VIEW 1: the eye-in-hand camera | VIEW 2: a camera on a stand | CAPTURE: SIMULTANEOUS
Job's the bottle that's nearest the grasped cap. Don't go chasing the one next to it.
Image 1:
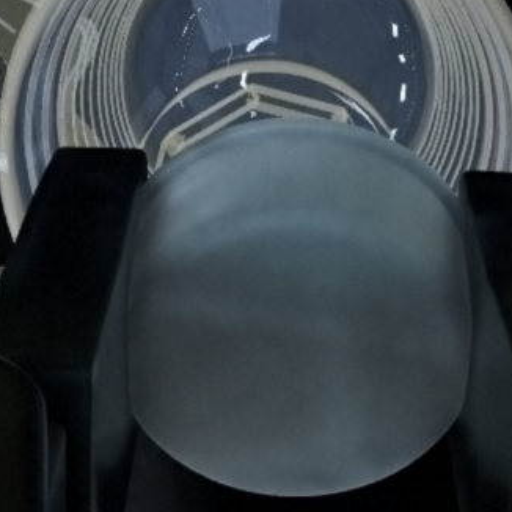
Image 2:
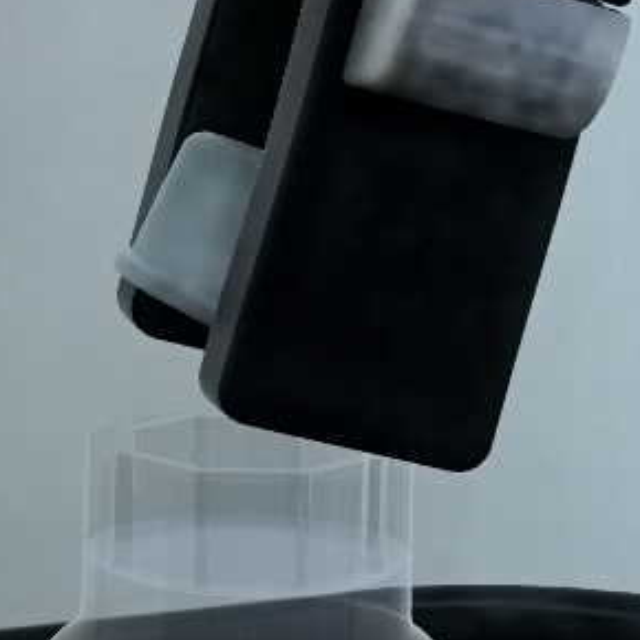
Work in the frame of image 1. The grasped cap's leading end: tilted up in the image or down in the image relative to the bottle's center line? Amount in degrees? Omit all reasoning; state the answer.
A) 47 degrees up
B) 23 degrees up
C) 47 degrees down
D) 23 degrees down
B
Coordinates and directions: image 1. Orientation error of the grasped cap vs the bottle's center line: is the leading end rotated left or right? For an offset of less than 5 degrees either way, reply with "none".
none
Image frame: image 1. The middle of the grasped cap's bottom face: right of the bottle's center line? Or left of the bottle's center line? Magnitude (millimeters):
right, 2.4 mm
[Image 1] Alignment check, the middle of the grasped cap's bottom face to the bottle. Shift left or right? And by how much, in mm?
left, 2.4 mm
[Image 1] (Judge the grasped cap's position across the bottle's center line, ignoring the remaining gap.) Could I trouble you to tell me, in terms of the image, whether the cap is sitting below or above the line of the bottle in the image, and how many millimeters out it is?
Below, 3.1 mm
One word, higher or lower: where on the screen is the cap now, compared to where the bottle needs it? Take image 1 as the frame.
lower
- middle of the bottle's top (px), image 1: (268, 222)
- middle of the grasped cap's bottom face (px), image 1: (297, 275)
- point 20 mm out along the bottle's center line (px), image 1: (265, 268)
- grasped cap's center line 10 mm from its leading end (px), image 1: (296, 352)
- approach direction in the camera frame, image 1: [-0.06, -0.22, 0.97]
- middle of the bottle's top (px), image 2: (250, 442)
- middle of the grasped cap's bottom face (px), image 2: (283, 342)
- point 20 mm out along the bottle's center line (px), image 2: (258, 186)
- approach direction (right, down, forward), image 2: [-0.04, 0.98, 0.17]
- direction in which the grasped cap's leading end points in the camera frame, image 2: [-0.42, 0.91, 0.02]
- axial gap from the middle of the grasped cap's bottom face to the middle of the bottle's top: 7.2 mm
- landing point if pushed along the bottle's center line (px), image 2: (281, 433)
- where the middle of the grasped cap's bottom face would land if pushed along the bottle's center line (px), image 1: (297, 258)
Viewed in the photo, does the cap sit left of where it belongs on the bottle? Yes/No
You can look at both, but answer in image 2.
No
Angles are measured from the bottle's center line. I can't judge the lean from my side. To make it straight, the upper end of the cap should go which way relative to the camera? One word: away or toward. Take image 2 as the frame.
toward
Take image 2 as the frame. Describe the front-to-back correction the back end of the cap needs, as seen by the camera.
Leaning toward the camera
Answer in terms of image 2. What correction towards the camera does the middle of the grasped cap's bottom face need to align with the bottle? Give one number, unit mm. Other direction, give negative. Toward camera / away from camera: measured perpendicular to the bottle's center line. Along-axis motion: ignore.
3.2
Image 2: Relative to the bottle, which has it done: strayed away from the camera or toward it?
away
